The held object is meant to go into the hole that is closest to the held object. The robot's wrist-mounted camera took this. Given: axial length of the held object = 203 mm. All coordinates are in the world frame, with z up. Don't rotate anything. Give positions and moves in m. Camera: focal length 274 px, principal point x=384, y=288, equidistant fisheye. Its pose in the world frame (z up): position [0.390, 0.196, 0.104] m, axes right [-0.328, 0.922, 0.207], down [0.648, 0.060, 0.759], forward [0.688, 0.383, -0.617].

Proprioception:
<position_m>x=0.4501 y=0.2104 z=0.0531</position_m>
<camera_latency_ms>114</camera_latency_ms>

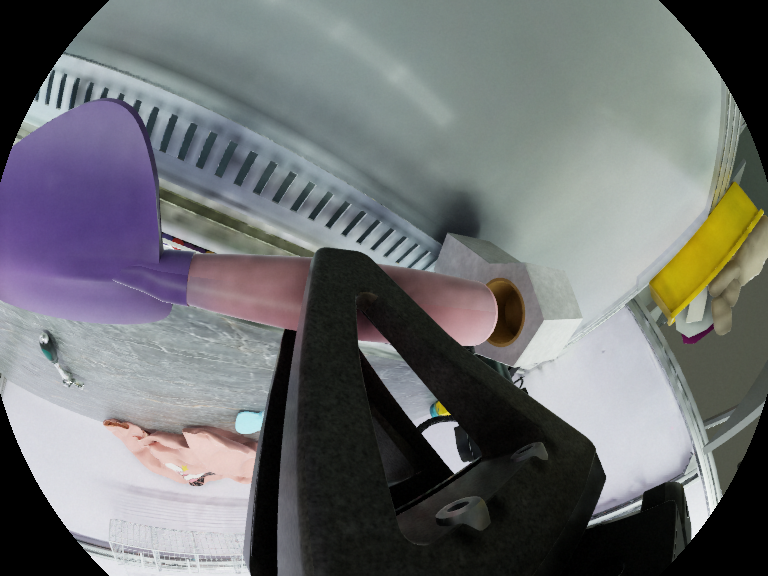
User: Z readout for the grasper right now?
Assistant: 0.0531 m
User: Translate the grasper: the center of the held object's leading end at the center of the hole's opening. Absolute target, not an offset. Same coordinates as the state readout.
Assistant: x=0.4500 y=0.2265 z=0.0531
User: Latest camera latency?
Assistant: 114 ms
